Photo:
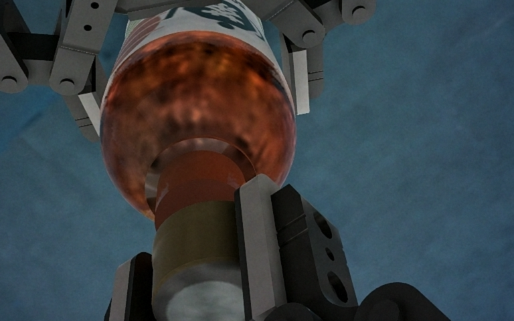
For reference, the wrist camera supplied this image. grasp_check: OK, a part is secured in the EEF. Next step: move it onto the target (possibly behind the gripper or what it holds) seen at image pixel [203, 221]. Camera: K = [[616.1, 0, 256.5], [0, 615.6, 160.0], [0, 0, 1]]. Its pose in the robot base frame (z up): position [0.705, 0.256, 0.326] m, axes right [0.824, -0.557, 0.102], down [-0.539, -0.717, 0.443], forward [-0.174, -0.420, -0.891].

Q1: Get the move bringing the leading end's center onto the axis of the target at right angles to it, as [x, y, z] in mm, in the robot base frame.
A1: [-3.7, 0.4, 0.0]
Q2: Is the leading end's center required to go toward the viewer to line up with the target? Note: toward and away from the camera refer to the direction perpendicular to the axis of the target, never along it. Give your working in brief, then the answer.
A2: Leading end at (218, 247), target at (203, 221)
Gap along the axis ≈ 15.1 mm
Pushed straight on, it lands at (215, 214)
Its miss has a component of 5.5 px toward the viewer
Scale that way ≈ 3.29 px/mm
Offset = 5.5 / 3.29 = 1.7 mm
Final answer: no
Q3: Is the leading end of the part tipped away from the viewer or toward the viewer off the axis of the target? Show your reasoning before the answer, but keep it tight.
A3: Leading end at (218, 247)
10 mm back along its center line: (219, 280)
If it were straight, that would be at (220, 273)
The difference has a component of 7.5 px away from the viewer
At about 3.62 px/mm, that's 7.5 / 3.62 = 2.1 mm
Its back end leans asin(2.1 / 10) = 12° that way, so its leading end points toward the viewer
Final answer: toward
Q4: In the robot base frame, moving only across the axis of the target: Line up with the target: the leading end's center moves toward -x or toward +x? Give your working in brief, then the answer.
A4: Move to the right ≈ -3.3 mm, along [0.84, -0.54, 0.00]
Move away from the viewer ≈ 1.7 mm, along [-0.54, -0.84, 0.00]
x: -3.3 × 0.84 + 1.7 × -0.54 = -3.7 mm
Final answer: -x
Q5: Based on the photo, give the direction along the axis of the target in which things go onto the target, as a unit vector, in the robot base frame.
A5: [0.00, 0.00, -1.00]
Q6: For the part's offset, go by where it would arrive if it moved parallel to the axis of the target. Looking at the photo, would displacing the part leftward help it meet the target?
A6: Yes
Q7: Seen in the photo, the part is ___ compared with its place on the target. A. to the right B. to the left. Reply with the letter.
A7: A
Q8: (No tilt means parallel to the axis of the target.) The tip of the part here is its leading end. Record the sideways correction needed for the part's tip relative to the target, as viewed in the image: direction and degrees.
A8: Left, 2°
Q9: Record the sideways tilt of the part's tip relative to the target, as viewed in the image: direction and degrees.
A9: Right, 2°
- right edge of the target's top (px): (251, 217)
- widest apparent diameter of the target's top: 97 px
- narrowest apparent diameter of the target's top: 82 px
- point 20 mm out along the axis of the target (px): (205, 267)
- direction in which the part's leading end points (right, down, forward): [-0.07, -0.62, 0.78]
